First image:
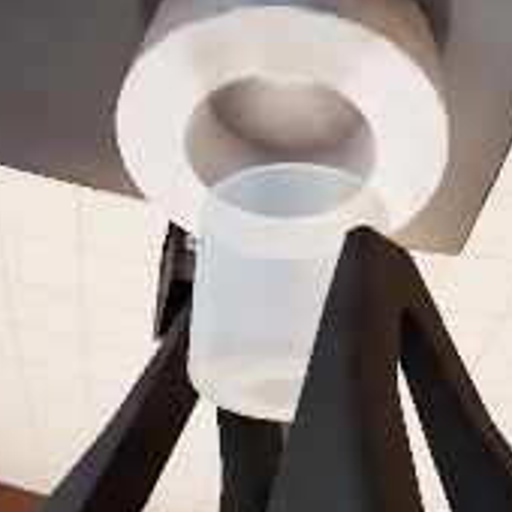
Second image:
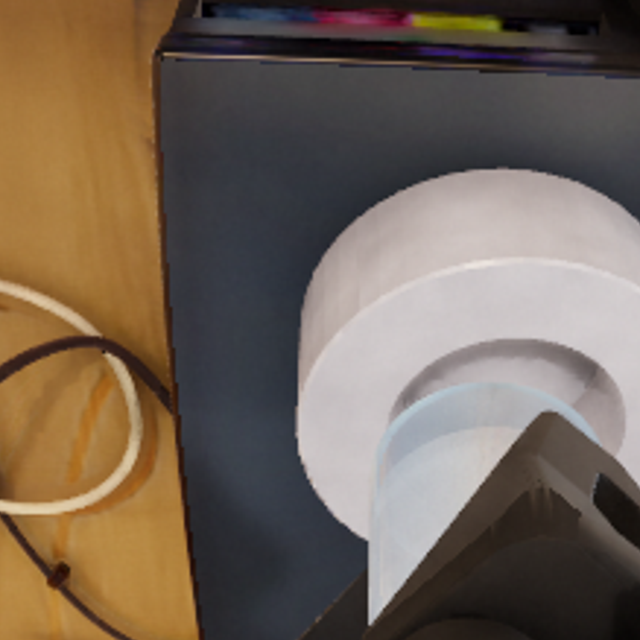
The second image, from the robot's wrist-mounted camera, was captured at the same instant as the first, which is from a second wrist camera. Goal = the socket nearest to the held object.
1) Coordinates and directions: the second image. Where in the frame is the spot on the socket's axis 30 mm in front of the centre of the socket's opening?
(532, 572)
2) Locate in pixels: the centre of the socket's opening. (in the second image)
(507, 433)
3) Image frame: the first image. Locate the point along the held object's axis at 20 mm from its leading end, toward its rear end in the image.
(292, 313)
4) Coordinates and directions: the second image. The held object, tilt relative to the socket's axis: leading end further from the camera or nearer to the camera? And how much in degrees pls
10 degrees further
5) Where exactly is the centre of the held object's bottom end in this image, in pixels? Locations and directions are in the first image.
(294, 219)
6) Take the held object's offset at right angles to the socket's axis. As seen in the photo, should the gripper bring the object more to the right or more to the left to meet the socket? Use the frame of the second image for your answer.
It should bring it more to the right.
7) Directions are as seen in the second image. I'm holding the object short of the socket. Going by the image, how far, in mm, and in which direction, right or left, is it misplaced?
4.0 mm, left
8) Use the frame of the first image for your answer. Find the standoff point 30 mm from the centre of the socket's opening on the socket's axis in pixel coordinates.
(264, 266)
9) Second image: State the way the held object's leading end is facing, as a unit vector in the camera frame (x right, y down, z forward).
[-0.11, -0.34, 0.94]
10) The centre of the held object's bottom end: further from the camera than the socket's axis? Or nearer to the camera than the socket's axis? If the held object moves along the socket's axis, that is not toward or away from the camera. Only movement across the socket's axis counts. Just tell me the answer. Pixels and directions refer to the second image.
Nearer
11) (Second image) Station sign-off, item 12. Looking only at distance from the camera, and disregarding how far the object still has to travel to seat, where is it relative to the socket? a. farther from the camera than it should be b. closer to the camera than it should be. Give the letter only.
b
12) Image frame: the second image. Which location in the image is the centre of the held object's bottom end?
(489, 482)
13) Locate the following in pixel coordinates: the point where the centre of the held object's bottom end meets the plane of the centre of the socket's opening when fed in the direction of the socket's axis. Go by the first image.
(300, 167)
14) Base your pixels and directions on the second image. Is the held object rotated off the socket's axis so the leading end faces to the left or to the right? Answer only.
Right
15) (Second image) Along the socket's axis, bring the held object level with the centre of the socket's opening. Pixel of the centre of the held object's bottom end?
(479, 418)
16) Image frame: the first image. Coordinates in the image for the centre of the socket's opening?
(279, 152)
